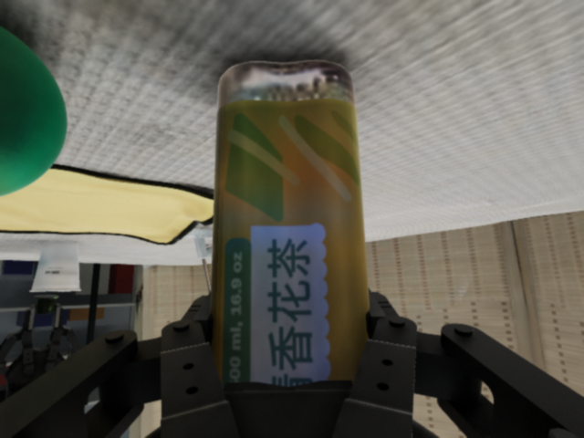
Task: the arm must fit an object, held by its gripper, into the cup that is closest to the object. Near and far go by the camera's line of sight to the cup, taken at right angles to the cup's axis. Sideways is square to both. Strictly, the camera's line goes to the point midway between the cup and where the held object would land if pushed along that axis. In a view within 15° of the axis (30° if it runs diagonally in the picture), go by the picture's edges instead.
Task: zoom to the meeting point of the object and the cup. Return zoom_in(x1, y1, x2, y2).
zoom_in(10, 240, 120, 350)
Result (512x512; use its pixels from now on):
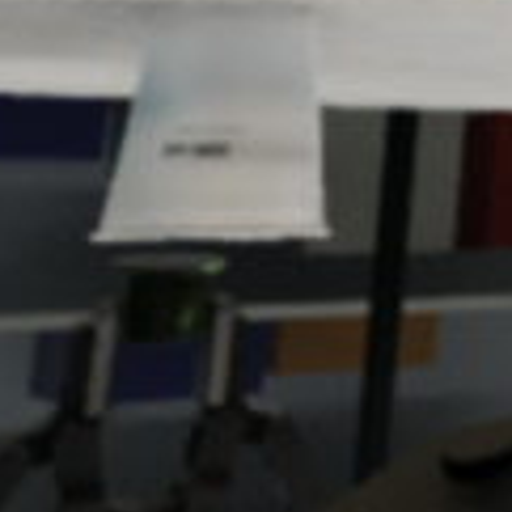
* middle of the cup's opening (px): (214, 236)
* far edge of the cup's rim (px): (213, 237)
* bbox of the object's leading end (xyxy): [112, 252, 225, 268]
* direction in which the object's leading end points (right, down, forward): [0.08, -0.99, 0.07]
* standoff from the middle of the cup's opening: 8.4 mm
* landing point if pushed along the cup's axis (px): (172, 237)
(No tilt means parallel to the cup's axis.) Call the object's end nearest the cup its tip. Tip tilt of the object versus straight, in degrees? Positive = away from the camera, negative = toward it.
-10°
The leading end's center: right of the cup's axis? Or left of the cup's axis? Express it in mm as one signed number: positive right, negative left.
-12.9
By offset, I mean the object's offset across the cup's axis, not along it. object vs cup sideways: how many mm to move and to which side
12.9 mm, right
